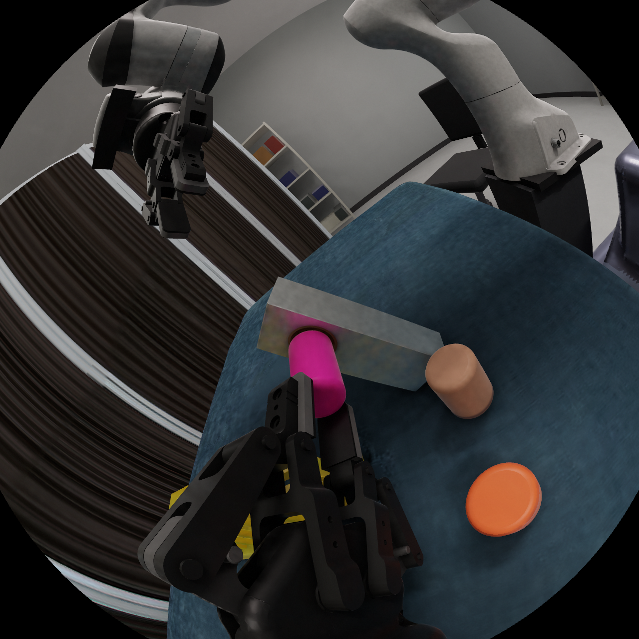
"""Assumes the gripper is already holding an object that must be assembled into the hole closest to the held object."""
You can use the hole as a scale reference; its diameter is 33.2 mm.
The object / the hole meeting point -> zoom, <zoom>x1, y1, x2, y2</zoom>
<zoom>230, 280, 370, 420</zoom>
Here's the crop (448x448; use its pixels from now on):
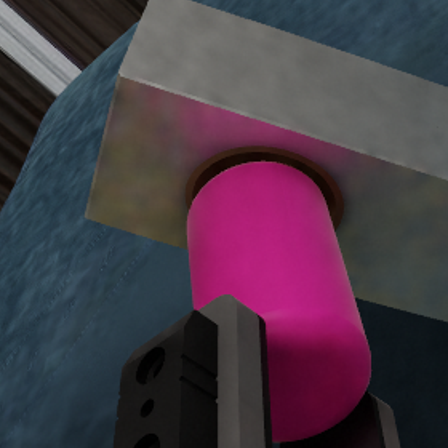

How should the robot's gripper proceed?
Swing the object's tail end 13° left and 18° away from the camera, pivoting on its leading end. Shift the object 0.0006 m right and 0.0016 m away from the camera. Then push it straight in.

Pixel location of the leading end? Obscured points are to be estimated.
(257, 223)

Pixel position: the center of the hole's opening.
(263, 204)

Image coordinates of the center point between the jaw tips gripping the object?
(273, 404)

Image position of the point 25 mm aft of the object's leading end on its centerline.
(275, 290)

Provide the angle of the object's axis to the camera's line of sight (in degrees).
33

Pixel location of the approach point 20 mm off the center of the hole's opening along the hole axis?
(253, 272)

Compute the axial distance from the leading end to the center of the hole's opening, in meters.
0.0076

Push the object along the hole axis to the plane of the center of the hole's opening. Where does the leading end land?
(261, 199)

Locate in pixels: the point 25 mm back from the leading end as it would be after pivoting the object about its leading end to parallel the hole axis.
(243, 315)
